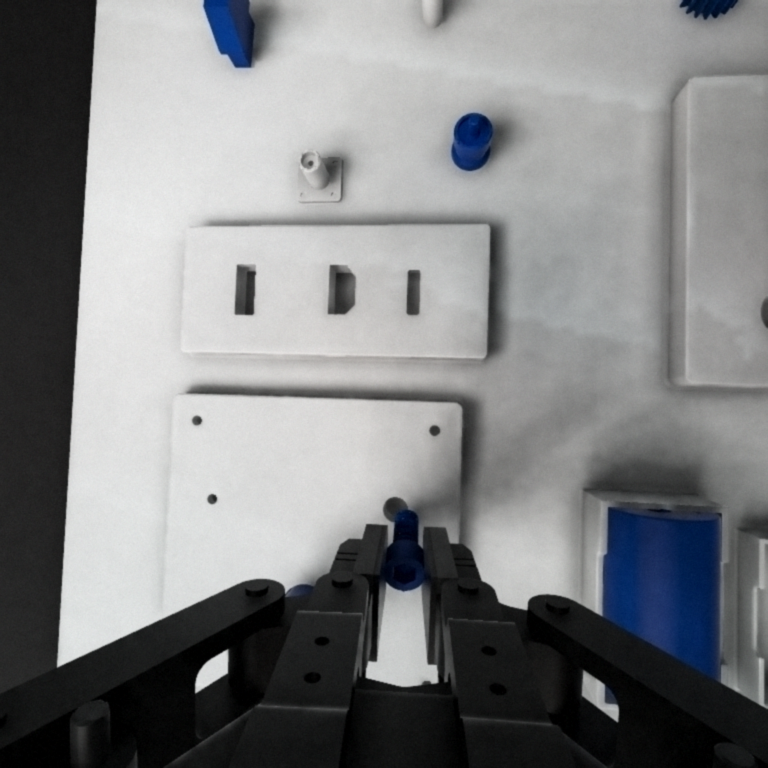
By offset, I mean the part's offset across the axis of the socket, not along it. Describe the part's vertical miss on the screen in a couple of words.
Too far down
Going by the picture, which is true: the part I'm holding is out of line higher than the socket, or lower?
lower
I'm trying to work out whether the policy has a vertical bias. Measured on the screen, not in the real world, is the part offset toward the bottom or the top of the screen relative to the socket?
Bottom
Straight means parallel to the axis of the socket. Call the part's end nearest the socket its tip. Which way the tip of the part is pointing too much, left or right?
It points too much to the left.
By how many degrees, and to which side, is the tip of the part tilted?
2° to the left
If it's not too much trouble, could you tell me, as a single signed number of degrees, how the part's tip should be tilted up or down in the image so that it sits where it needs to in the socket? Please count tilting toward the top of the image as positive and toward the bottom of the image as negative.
-21°
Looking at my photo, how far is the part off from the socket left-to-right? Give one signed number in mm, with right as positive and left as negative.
+4.4 mm
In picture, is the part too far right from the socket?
Yes
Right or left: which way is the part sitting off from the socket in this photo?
right
